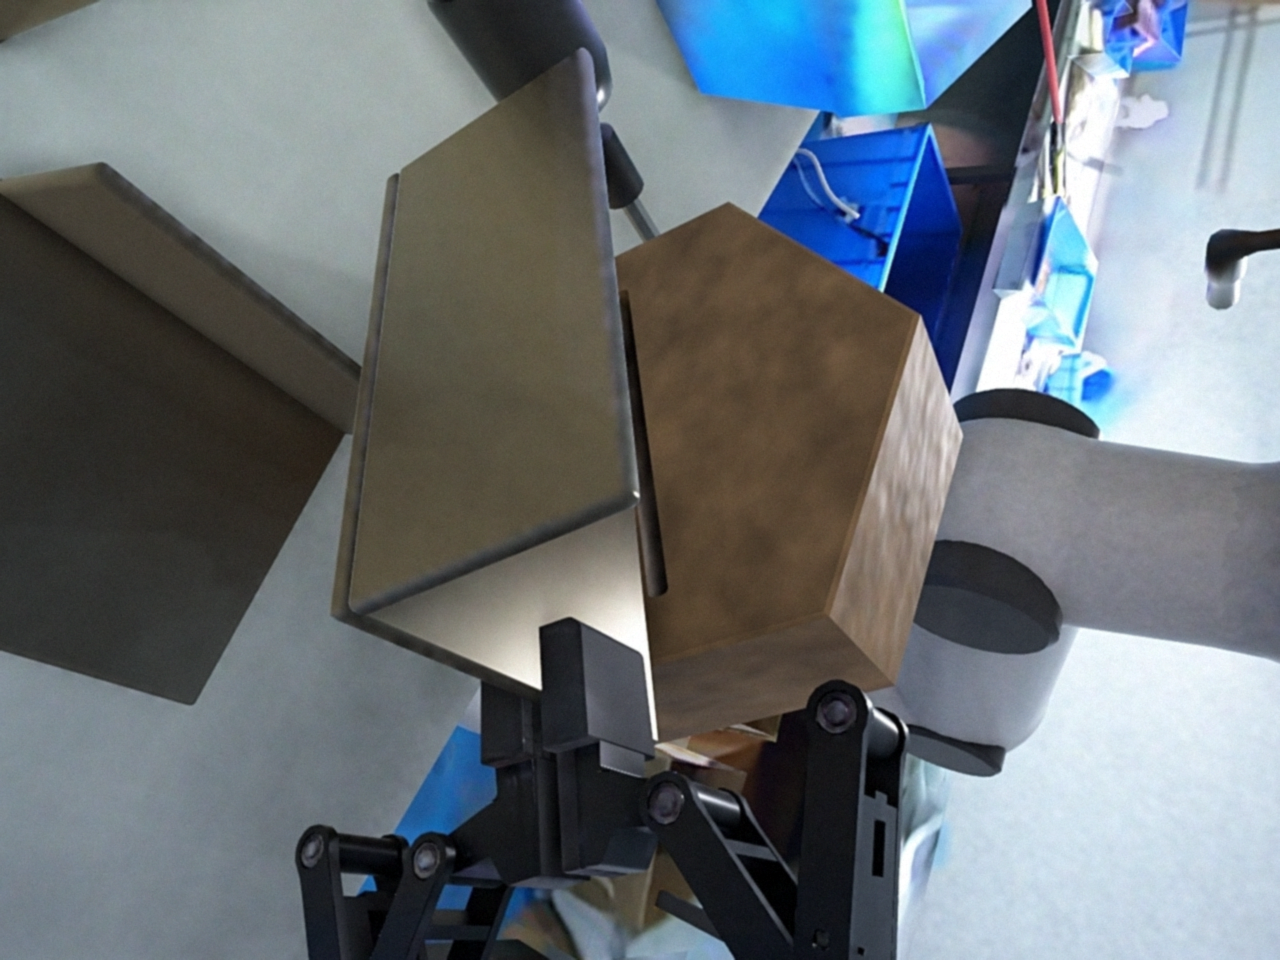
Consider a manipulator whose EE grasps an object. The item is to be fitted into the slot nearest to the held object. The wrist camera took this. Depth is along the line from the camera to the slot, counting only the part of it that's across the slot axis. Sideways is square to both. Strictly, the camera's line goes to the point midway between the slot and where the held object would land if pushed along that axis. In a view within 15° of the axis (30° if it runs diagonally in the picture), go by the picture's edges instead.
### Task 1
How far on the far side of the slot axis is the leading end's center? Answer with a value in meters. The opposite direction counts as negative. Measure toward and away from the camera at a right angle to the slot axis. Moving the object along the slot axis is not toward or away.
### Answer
-0.023

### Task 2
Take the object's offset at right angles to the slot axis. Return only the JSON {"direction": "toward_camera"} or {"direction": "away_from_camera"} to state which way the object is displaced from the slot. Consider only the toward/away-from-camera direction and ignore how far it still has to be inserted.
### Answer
{"direction": "toward_camera"}

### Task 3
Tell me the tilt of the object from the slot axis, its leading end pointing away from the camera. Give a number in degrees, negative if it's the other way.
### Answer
-4

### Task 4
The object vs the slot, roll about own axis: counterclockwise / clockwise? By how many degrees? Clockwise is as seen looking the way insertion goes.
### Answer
0°

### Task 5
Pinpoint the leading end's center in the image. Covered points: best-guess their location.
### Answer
(633, 547)

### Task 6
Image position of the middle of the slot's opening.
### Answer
(637, 425)

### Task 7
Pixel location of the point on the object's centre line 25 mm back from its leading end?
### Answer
(559, 492)

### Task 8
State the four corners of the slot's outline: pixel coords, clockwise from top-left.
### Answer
(612, 295), (627, 288), (668, 592), (648, 599)

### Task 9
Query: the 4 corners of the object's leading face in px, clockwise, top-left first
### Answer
(612, 400), (624, 395), (660, 740), (645, 745)

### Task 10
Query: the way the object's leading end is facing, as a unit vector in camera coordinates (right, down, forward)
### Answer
[0.52, 0.45, 0.73]

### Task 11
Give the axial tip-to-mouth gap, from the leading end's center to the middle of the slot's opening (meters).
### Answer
0.002

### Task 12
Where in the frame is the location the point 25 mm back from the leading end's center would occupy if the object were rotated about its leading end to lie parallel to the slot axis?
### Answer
(566, 495)

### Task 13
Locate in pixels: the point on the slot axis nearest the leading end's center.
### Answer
(632, 421)

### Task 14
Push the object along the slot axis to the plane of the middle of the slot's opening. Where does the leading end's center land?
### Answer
(638, 551)
